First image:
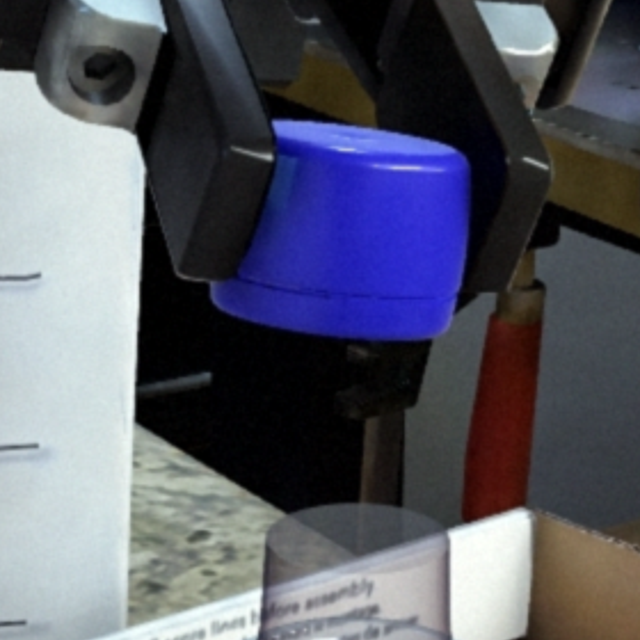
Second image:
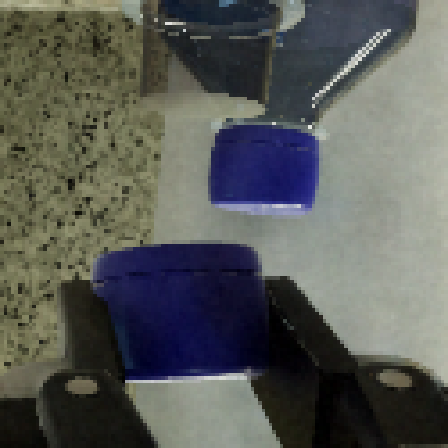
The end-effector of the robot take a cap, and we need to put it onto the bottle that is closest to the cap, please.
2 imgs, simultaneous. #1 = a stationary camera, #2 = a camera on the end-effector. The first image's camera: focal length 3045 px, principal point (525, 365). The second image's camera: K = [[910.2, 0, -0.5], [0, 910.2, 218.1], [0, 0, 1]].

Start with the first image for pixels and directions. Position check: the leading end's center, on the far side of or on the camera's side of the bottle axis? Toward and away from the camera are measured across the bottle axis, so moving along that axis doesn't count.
Far side
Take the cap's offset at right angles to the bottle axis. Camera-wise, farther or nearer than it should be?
Farther
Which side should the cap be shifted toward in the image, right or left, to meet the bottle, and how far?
Right, 4.0 mm
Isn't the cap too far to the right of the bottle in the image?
No
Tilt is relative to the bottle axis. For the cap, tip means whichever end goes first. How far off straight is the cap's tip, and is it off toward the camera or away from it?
9°, toward the camera
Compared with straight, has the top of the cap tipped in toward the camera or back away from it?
It has tipped 9 degrees back away from the camera.
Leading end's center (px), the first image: (329, 316)
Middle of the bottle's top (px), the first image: (358, 537)
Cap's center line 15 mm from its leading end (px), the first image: (345, 193)
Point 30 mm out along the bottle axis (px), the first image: (363, 305)
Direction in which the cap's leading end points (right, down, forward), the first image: [-0.13, 0.98, 0.17]
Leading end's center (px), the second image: (173, 255)
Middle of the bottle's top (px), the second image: (201, 107)
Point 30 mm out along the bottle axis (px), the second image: (185, 269)
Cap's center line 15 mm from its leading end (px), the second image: (179, 340)
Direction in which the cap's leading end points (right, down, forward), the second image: [-0.04, -0.98, 0.19]
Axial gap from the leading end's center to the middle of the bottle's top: 28.0 mm
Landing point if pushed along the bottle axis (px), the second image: (188, 101)
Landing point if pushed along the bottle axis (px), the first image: (325, 530)
